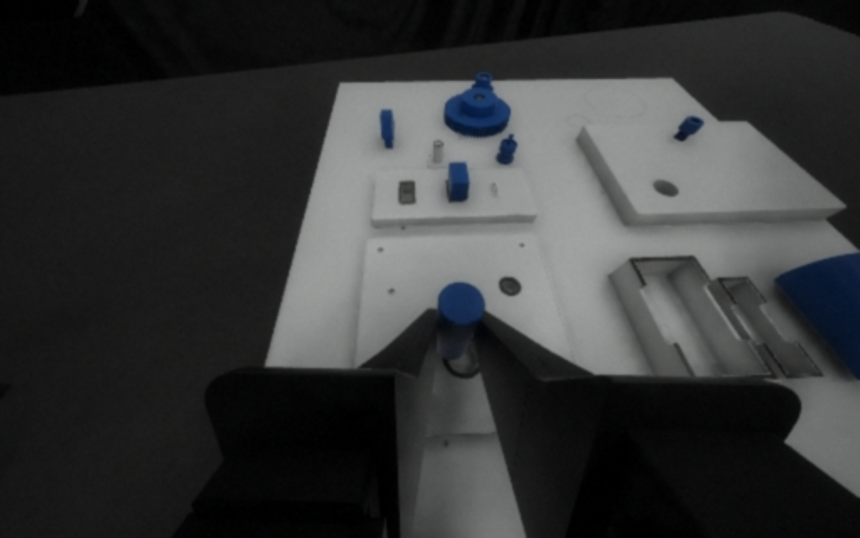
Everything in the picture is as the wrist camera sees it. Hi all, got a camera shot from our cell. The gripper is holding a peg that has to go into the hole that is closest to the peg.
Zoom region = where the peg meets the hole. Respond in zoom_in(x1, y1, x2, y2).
zoom_in(350, 280, 520, 450)
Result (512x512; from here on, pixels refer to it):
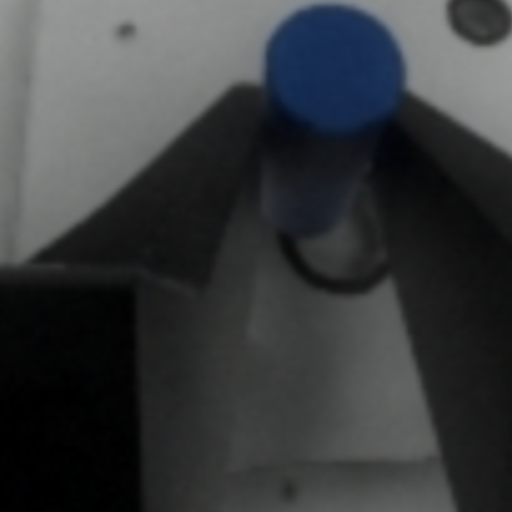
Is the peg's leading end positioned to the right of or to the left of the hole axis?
Left
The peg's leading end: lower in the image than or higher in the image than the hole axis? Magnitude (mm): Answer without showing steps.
Higher, 5.1 mm
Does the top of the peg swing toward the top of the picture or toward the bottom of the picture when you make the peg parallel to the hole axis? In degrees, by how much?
Down, 1°
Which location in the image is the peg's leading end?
(303, 189)
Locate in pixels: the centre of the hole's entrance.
(341, 225)
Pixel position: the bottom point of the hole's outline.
(344, 280)
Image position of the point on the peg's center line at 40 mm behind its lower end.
(326, 96)
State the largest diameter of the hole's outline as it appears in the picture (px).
108 px
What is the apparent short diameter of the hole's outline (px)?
99 px
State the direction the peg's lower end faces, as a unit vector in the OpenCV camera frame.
[0.00, 0.53, 0.85]
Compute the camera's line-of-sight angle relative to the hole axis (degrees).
14°
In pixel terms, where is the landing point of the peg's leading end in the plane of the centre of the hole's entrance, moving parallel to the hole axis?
(301, 194)
